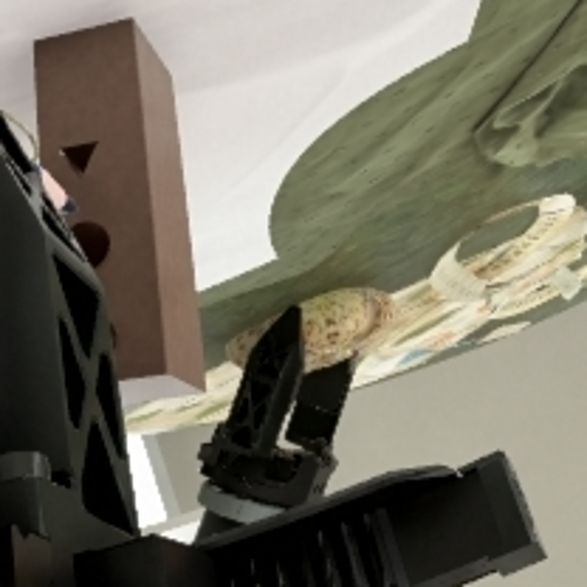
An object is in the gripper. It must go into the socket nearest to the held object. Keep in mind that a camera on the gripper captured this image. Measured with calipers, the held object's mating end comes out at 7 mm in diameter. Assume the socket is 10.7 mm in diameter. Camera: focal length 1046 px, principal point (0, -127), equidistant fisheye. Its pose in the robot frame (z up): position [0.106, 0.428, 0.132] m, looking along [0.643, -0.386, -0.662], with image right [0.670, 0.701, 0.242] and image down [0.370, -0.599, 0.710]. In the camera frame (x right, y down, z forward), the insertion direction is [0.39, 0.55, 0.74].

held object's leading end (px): (73, 210)
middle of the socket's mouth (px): (85, 245)
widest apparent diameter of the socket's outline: 52 px
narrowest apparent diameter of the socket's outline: 47 px
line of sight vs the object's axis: 29°
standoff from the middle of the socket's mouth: 14.3 mm
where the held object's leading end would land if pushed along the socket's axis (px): (96, 229)
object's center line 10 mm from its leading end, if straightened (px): (55, 194)
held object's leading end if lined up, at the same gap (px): (60, 227)

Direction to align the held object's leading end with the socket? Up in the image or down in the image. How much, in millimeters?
3.2 mm down

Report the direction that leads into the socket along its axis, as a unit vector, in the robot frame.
[0.94, -0.34, 0.00]

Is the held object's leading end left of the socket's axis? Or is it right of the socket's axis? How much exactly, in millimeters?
2.7 mm right

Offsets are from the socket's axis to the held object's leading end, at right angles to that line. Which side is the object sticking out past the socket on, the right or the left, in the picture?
right

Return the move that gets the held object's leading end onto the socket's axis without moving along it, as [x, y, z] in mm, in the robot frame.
[-1.1, -3.2, 2.4]

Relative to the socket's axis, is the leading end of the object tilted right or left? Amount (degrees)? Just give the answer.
4° right

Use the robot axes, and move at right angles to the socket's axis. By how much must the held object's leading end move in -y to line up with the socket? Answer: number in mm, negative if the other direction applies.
3.2
